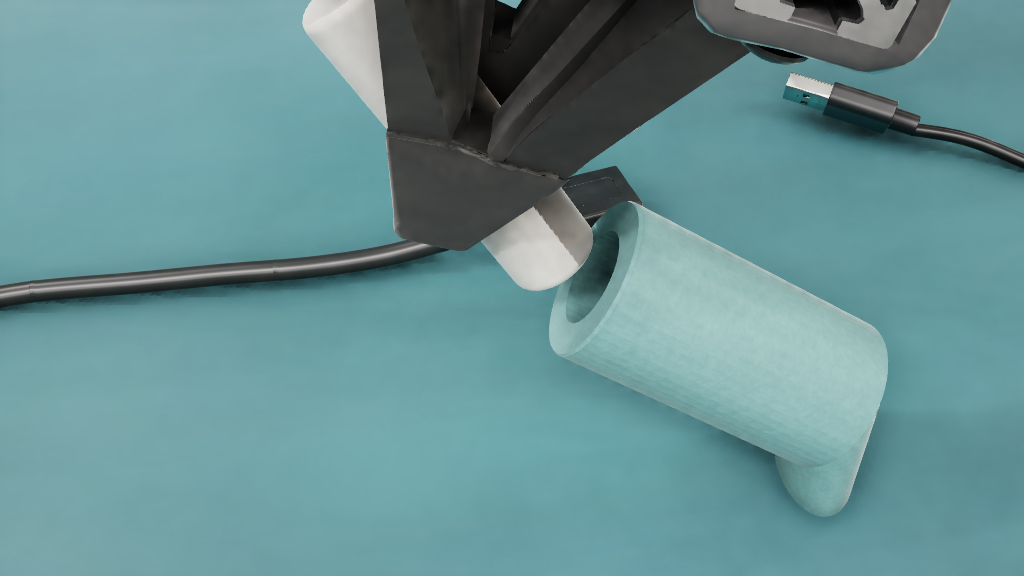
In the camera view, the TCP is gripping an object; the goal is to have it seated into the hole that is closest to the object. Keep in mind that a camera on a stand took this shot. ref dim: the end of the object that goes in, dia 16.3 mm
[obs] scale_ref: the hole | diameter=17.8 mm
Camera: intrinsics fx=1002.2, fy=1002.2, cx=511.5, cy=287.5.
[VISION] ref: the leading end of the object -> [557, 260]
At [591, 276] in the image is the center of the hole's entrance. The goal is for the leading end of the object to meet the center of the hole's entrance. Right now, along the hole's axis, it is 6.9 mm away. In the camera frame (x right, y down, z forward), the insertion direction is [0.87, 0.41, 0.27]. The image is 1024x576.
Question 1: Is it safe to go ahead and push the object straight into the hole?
Not yet. Tilt the object's rear end 22° down in the image and 18° away from the camera, pivoting on its leading end. Then slide it straight in.
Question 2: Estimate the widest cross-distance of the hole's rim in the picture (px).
101
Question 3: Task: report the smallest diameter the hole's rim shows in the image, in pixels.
34
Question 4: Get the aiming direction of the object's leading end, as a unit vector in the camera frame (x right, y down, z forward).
[0.54, 0.65, 0.54]
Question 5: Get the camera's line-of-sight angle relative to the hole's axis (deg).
70
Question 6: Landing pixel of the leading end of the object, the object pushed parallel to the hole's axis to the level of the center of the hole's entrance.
[590, 276]
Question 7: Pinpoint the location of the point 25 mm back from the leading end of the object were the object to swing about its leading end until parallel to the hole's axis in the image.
[427, 197]
